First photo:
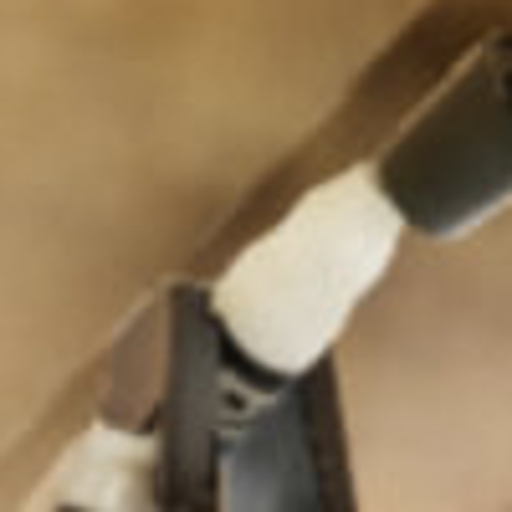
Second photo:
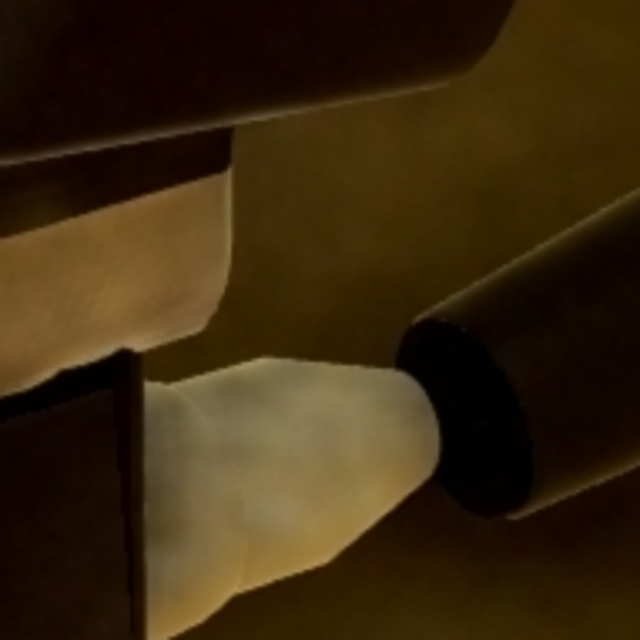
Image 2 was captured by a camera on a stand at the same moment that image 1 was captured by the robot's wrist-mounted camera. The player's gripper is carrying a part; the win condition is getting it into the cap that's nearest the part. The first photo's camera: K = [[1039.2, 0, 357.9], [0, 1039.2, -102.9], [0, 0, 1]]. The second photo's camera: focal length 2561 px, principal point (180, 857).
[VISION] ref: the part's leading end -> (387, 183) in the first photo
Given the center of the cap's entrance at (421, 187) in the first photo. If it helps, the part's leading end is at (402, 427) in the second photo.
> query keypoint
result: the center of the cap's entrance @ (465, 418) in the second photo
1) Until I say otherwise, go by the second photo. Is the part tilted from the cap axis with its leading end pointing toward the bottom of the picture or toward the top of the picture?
down
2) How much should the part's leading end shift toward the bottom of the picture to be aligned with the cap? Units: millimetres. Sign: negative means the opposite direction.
+1.4
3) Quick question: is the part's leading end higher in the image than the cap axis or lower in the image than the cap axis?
higher
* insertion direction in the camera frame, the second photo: [0.81, -0.45, 0.36]
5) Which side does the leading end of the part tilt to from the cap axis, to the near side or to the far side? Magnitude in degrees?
6° to the far side
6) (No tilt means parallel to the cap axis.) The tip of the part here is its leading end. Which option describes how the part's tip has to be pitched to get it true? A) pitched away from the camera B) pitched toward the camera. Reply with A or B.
B
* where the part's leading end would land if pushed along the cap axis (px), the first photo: (400, 172)
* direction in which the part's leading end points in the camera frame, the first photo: [0.59, -0.75, -0.29]
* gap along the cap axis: 2.7 mm
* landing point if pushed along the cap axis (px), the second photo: (433, 412)
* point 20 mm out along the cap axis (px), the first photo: (332, 263)
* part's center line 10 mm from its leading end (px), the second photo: (287, 463)
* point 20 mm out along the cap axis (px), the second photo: (229, 537)
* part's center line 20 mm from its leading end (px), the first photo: (302, 279)
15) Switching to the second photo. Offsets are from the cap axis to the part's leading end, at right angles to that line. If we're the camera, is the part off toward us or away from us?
away from us
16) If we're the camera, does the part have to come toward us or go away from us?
toward us
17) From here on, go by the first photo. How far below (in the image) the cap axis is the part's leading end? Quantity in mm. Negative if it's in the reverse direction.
-3.4
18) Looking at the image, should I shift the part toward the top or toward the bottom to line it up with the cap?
Shift it toward the bottom of the image.
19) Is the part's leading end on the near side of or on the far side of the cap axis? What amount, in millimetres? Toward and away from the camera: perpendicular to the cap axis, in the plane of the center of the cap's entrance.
1.7 mm to the near side
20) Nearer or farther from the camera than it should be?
nearer
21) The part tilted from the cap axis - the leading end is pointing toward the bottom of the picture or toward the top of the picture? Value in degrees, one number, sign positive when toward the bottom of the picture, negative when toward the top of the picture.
-7
